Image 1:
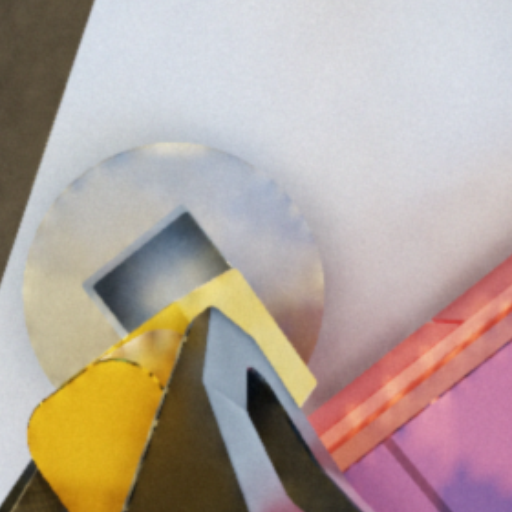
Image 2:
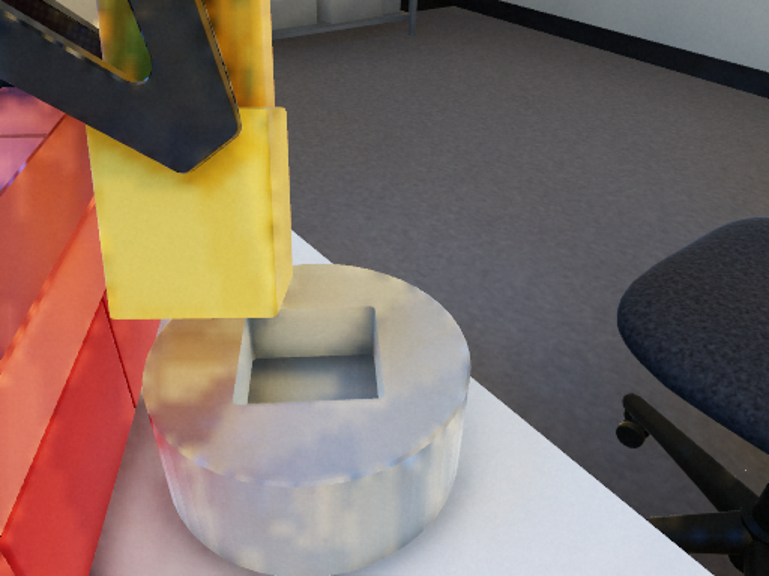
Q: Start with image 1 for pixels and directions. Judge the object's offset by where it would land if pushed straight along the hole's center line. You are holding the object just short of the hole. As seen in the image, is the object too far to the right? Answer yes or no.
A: Yes
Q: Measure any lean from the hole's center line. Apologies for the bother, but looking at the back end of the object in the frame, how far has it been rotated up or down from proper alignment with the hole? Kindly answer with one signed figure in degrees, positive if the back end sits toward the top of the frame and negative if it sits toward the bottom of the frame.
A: -12°
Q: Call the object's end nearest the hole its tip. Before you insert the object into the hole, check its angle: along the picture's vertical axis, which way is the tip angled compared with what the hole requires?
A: Up
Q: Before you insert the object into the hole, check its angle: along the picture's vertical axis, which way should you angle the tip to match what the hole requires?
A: Down
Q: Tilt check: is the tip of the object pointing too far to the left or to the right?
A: right
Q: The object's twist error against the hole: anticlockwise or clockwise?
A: The twist error is clockwise.
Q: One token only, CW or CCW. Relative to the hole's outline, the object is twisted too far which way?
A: CW
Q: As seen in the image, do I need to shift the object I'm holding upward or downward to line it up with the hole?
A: upward
